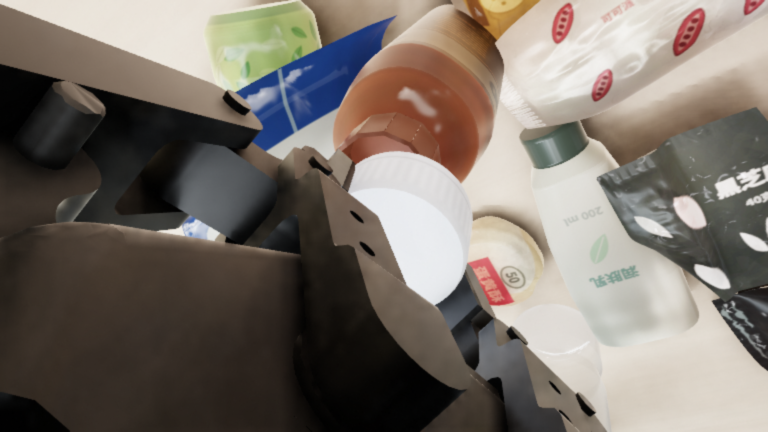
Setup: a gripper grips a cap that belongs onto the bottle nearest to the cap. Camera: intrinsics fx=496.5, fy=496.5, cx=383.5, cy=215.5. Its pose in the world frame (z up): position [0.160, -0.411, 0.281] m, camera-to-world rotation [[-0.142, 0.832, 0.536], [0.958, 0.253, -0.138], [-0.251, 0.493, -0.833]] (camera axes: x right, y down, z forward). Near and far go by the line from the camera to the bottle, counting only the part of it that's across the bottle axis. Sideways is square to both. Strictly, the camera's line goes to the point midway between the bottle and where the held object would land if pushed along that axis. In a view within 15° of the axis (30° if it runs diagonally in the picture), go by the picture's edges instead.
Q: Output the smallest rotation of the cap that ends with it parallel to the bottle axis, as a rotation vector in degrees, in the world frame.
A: [2, 1, 0]

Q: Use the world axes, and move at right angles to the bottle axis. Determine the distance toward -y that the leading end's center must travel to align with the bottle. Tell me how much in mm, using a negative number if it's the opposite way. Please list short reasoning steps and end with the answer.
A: Move to the right ≈ -10.3 mm, along [0.26, 0.97, 0.00]
Move away from the viewer ≈ 3.2 mm, along [0.97, -0.26, 0.00]
y: -10.3 × 0.97 + 3.2 × -0.26 = -10.8 mm
=> 10.8

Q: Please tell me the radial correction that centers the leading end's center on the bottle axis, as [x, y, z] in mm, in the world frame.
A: [0.4, -10.8, 0.0]

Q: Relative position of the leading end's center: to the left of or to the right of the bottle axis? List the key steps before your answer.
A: Leading end at [403, 213], bottle at [380, 181]
Gap along the axis ≈ 15.5 mm
Pushed straight on, it lands at [414, 188]
Its miss has a component of 33.4 px to the right
Scale that way ≈ 3.25 px/mm
Offset = 33.4 / 3.25 = 10.3 mm
=> Right

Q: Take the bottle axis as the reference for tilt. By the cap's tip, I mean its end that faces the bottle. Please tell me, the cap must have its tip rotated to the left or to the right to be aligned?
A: To the right.

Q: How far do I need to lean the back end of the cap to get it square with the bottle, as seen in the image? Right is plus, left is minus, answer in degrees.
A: -2°

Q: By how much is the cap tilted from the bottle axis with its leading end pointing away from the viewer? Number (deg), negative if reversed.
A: 1
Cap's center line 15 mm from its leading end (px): [392, 242]
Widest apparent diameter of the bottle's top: 107 px
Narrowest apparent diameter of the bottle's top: 90 px
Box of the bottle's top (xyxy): [330, 131, 433, 226]
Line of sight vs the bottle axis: 30°
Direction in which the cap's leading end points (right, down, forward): [0.21, -0.49, 0.84]
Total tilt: 2°
